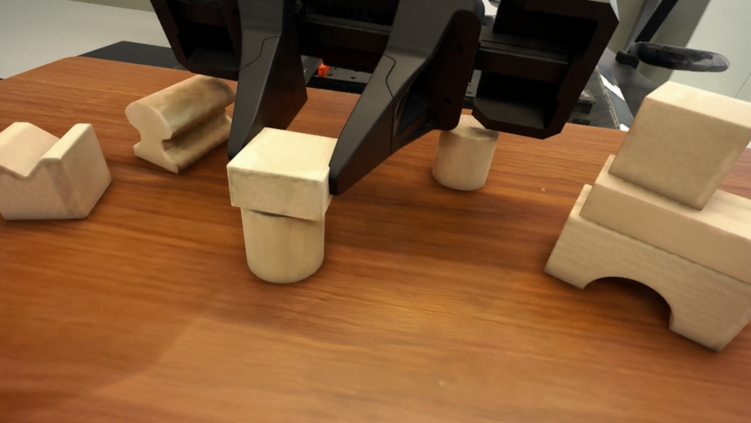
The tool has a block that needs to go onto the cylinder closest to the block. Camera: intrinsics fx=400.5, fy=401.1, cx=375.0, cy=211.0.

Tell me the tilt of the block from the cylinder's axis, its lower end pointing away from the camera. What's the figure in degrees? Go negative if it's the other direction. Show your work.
Lower end at x=291, y=190
10 mm back along its center line: x=290, y=164
If it were straight, that would be at x=290, y=164
The difference has a component of 0.3 px further from the camera
At about 1.55 px/mm, that's 0.3 / 1.55 = 0.2 mm
Its rear end leans asin(0.2 / 10) = 1° that way, so its lower end points nearer to the camera
Answer: -1

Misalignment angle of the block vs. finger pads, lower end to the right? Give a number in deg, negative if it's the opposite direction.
0

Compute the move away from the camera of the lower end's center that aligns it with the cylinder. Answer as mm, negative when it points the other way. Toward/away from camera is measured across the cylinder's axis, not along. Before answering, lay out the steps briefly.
Lower end at x=291, y=190, cylinder at x=283, y=191
Gap along the axis ≈ 2.1 mm
Pushed straight on, it lands at x=291, y=195
Its miss has a component of 4.1 px nearer to the camera
Scale that way ≈ 1.63 px/mm
Offset = 4.1 / 1.63 = 2.5 mm
Answer: 2.5

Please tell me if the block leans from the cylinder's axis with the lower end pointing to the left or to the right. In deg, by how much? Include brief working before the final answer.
Lower end at x=291, y=190
10 mm back along its center line: x=290, y=164
If it were straight, that would be at x=290, y=164
The difference has a component of 0.5 px to the right
At about 3.14 px/mm, that's 0.5 / 3.14 = 0.2 mm
Its rear end leans asin(0.2 / 10) = 1° that way, so its lower end points to the left
Answer: Left, 1°

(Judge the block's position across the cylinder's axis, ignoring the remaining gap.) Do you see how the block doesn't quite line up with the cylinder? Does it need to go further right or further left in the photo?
It needs to go further left.

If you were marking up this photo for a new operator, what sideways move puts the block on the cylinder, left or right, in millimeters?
Left, 2.7 mm

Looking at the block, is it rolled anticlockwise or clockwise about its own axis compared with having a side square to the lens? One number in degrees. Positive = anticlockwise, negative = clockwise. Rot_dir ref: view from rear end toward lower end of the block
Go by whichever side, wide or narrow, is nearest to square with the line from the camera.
-19

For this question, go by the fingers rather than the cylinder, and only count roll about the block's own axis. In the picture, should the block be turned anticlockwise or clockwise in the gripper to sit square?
clockwise

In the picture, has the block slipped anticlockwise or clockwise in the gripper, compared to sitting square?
anticlockwise

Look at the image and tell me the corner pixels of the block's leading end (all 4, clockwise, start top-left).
x=266, y=163, x=342, y=176, x=321, y=222, x=230, y=206

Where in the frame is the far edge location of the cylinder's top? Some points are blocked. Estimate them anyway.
x=282, y=170

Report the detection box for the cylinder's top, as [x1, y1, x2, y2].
[239, 170, 325, 217]

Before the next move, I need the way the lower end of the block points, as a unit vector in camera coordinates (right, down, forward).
[-0.10, 0.81, 0.57]

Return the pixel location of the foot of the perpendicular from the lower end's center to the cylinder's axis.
x=282, y=186
